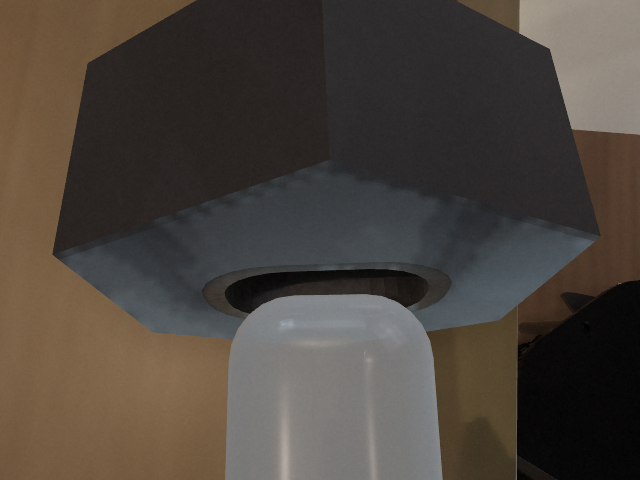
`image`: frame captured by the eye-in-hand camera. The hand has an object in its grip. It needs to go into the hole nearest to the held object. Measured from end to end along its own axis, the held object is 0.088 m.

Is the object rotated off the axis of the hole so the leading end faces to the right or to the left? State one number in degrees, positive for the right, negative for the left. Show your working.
Leading end at [329, 297]
20 mm back along its center line: [331, 416]
If it were straight, that would be at [334, 416]
The difference has a component of 2.4 px to the left
At about 6.11 px/mm, that's 2.4 / 6.11 = 0.4 mm
Its tail end leans asin(0.4 / 20) = 1° that way, so its leading end points to the right
Answer: 1
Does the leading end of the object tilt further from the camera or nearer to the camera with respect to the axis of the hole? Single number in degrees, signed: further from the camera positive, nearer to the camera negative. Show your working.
If it were straight, the object would be seen about 73° from end-on
It's seen about 81° from end-on
Its tail end leans 81 - 73 = 8° further from the camera, so its leading end points nearer to the camera
Answer: -8
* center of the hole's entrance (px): [326, 296]
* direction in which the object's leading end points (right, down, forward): [-0.02, -0.96, 0.27]
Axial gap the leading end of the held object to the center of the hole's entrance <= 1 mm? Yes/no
yes
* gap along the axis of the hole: 0.7 mm
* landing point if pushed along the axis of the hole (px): [329, 293]
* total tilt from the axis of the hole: 8°
